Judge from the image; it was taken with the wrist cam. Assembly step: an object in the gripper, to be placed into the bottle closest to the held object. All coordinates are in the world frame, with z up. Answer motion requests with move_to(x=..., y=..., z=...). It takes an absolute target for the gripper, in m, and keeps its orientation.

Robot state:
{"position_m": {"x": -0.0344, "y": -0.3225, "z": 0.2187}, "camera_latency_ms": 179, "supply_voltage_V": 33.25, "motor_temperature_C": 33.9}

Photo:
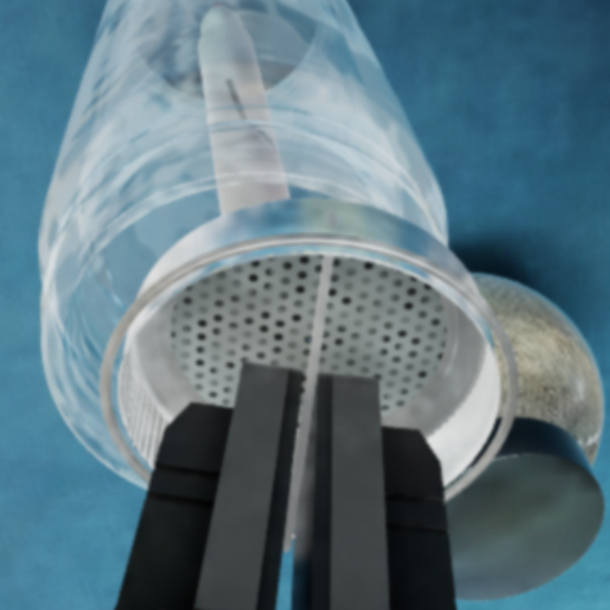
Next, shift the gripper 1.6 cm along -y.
move_to(x=-0.0344, y=-0.3385, z=0.2187)

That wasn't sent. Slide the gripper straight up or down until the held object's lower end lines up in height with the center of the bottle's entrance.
move_to(x=-0.0344, y=-0.3225, z=0.2136)
